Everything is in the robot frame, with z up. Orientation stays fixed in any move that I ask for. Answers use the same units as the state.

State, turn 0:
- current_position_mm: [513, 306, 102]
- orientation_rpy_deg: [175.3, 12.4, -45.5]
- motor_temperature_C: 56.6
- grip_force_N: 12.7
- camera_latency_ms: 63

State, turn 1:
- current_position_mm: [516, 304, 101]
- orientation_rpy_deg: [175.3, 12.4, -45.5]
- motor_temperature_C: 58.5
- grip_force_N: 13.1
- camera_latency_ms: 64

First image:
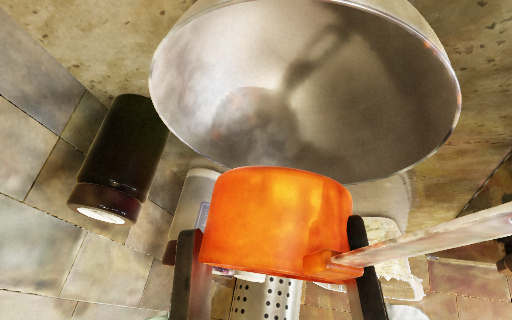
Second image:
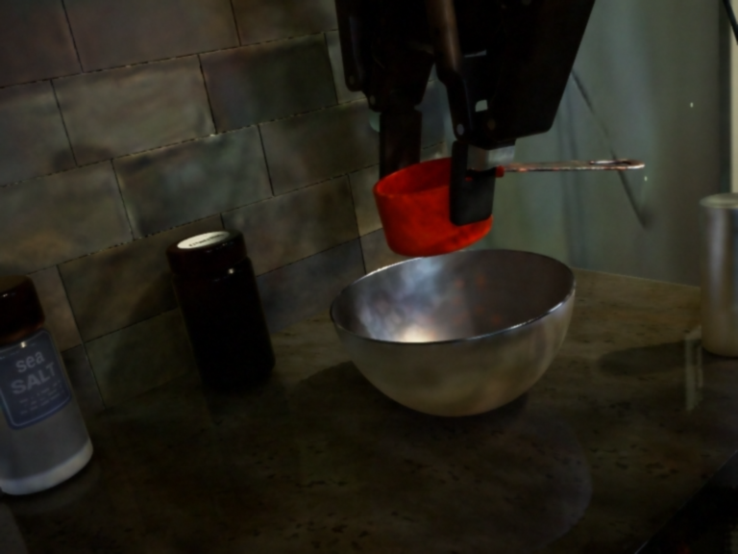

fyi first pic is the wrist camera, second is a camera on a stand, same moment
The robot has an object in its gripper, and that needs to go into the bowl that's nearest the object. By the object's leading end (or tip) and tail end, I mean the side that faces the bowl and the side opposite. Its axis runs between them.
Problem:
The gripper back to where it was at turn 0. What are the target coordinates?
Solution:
[513, 306, 102]
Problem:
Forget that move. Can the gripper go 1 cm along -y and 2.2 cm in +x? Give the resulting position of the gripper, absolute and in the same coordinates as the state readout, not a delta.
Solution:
[538, 294, 101]
